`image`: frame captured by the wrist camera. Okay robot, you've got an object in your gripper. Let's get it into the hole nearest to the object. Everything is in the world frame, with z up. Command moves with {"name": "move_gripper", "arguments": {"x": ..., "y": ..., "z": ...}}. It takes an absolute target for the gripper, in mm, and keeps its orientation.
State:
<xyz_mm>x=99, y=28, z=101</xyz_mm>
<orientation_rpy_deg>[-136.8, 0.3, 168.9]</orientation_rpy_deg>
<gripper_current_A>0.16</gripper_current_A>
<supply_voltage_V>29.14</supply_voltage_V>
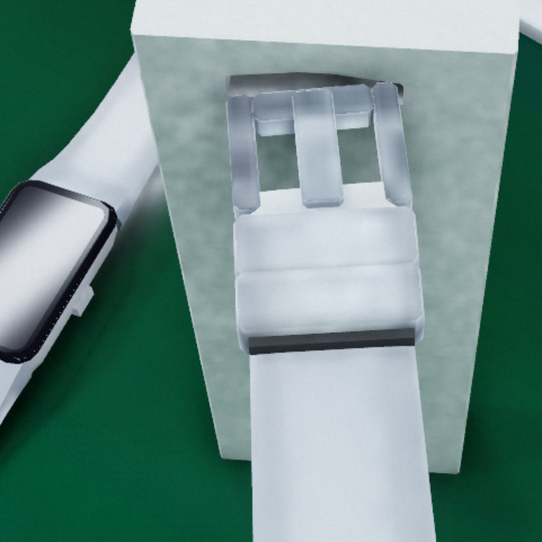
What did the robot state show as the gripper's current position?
x=99, y=28, z=101
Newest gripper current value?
0.16 A
